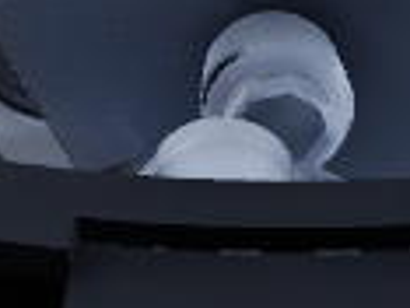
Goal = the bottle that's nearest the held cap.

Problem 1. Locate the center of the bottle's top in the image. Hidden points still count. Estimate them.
(281, 137)
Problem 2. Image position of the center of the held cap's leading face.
(222, 175)
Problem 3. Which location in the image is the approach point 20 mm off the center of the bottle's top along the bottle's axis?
(288, 180)
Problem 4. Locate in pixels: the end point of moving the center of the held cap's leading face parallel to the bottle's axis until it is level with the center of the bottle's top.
(222, 169)
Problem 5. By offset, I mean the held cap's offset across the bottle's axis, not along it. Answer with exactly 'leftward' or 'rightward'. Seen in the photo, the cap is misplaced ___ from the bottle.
leftward
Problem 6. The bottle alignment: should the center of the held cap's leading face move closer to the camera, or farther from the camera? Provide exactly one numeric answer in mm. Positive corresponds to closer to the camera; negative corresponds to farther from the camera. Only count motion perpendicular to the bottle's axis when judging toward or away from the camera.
+6.2
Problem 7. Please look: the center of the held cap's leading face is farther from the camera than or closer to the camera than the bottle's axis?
farther
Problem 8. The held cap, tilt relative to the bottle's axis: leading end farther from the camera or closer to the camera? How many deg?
closer, 4 degrees
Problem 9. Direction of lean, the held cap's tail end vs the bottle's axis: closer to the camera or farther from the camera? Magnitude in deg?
farther, 4 degrees
